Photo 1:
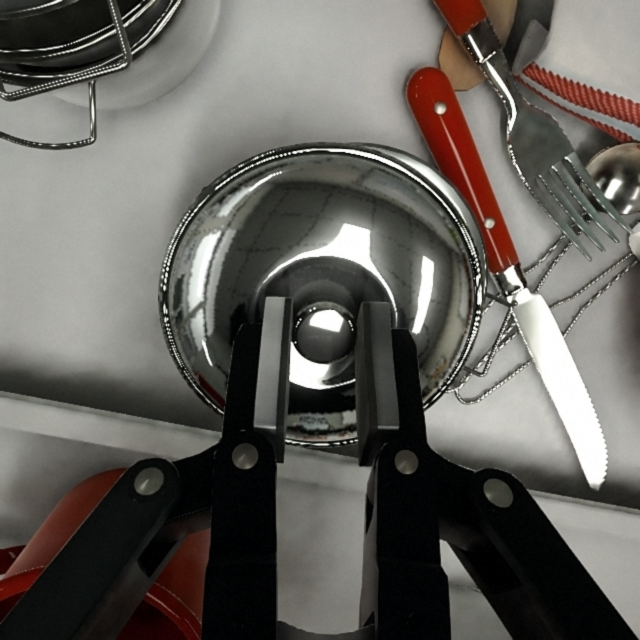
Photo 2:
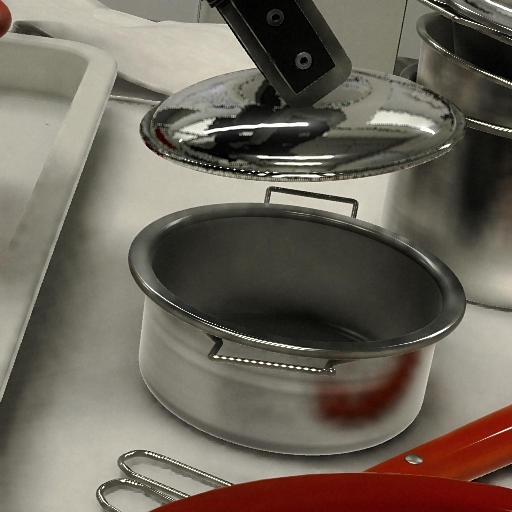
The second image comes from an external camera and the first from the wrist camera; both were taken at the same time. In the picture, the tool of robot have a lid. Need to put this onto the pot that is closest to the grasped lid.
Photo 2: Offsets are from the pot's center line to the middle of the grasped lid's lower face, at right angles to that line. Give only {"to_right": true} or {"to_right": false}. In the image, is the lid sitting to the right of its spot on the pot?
{"to_right": false}
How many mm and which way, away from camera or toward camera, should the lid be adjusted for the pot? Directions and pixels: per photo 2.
14 mm toward the camera.
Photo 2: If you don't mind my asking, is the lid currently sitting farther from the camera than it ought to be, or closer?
farther
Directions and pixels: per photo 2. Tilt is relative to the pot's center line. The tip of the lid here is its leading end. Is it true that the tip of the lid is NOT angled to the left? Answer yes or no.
yes
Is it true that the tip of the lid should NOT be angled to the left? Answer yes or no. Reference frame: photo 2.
no
